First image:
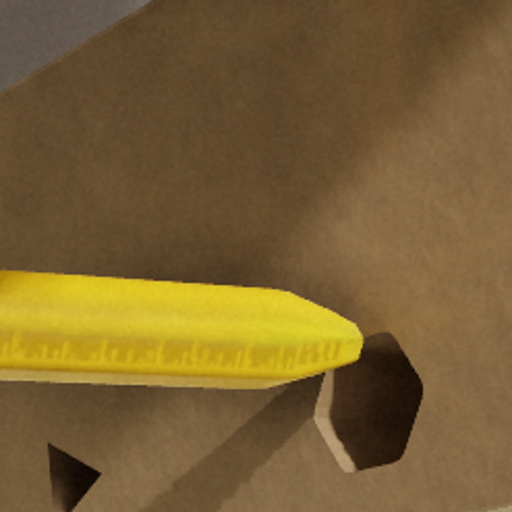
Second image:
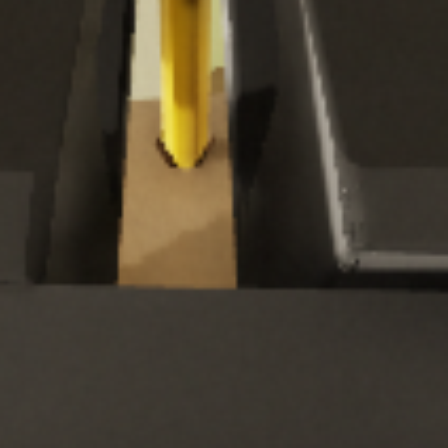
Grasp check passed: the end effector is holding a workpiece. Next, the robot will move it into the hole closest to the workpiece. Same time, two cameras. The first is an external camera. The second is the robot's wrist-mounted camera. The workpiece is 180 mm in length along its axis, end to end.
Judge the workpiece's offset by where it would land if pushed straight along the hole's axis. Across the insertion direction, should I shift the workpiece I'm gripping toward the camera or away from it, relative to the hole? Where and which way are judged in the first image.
I should shift it toward the camera.
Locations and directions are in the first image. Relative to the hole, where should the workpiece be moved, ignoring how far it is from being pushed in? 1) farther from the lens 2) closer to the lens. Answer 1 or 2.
2
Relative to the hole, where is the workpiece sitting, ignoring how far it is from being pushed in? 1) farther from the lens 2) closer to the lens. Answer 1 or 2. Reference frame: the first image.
1
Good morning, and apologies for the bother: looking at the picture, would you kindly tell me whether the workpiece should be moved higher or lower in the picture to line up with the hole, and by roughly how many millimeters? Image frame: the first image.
Lower, by 4 mm
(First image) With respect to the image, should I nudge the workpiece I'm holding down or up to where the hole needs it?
down
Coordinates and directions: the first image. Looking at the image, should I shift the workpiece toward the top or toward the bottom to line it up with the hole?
Shift it toward the bottom of the image.
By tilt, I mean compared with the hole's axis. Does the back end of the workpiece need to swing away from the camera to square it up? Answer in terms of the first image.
No
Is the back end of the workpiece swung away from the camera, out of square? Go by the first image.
Yes
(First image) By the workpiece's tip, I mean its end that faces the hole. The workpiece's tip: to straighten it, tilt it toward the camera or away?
Away, by 6°.
